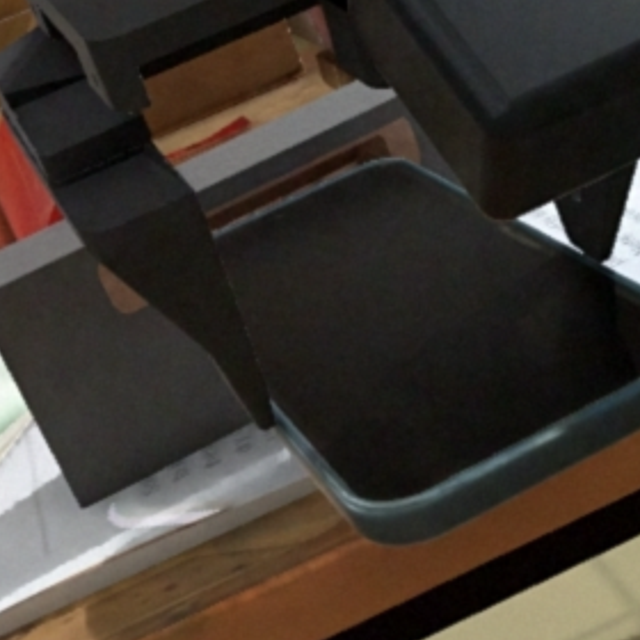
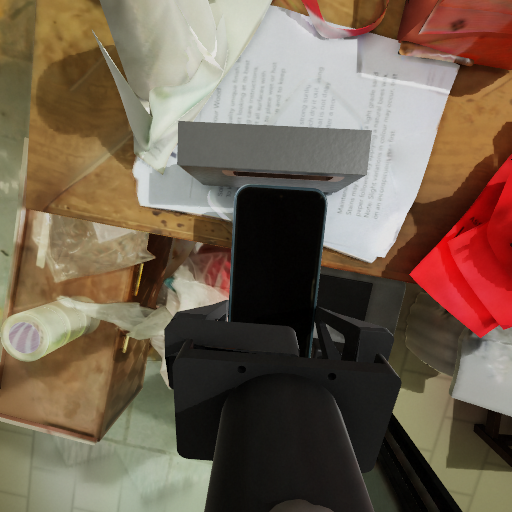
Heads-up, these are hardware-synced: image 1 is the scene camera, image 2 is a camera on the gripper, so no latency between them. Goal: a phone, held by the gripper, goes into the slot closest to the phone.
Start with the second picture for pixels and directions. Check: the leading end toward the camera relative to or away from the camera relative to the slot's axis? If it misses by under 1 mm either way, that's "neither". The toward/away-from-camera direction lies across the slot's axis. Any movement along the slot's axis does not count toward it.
neither
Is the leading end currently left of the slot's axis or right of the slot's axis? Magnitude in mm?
Right, 0.1 mm
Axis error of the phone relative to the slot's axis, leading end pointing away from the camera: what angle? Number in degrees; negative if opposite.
-2
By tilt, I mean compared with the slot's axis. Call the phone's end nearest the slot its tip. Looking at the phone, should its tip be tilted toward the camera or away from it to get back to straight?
away
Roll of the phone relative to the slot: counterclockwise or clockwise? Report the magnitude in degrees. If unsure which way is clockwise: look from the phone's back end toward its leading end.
Clockwise, 1 degree
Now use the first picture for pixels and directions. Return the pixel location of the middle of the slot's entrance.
(265, 215)
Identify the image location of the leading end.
(274, 221)
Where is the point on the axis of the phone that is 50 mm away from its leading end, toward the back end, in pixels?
(336, 269)
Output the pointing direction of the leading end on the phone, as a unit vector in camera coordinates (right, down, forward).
[-0.37, -0.32, 0.87]
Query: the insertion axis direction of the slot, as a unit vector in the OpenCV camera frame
[-0.36, -0.29, 0.89]
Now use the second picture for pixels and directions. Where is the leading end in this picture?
(281, 186)
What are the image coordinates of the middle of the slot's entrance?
(282, 176)
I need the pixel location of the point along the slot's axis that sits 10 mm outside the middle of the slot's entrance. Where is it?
(281, 188)
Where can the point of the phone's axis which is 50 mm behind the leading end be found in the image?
(276, 243)
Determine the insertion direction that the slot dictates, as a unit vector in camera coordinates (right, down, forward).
[0.06, -0.99, -0.10]
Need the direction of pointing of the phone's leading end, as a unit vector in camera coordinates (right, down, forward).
[0.06, -0.99, -0.14]
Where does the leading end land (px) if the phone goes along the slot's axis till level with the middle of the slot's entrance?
(282, 176)
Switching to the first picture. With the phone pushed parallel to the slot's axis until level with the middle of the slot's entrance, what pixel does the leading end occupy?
(265, 214)
